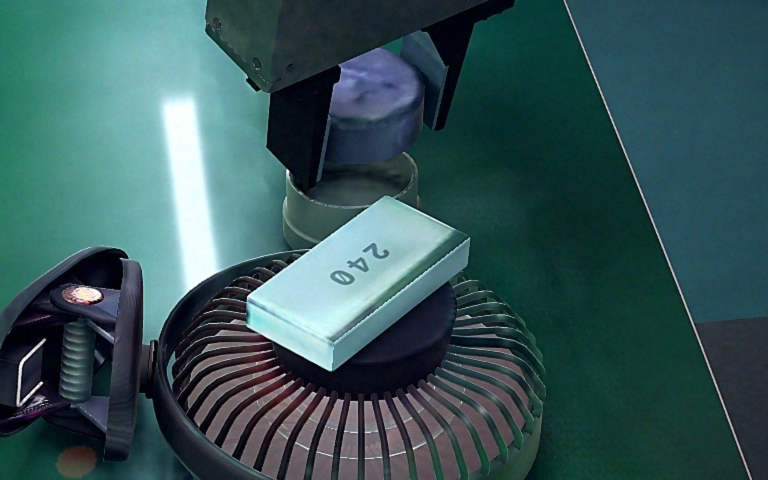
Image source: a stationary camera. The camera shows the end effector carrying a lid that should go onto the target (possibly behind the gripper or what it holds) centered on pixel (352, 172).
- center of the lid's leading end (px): (351, 121)
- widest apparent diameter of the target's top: 131 px
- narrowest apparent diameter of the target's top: 72 px
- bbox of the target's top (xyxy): [286, 137, 417, 209]
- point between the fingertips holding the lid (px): (356, 135)
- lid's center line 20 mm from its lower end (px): (352, 83)
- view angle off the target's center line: 57°
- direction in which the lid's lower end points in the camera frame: [-0.04, 0.78, 0.62]
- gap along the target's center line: 29 mm
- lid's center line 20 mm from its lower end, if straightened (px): (350, 81)
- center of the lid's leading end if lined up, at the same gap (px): (351, 117)

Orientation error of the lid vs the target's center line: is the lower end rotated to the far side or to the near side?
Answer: far side

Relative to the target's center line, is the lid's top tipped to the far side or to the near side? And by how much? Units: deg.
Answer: near side, 4°

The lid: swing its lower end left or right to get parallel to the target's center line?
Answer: right

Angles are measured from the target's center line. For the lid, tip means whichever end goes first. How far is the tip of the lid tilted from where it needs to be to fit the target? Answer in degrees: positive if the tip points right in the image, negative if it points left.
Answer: -2°

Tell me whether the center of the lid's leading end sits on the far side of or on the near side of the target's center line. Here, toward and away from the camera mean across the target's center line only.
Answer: near side

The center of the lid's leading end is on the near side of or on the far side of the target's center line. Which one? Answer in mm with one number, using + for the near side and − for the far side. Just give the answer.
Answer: 3
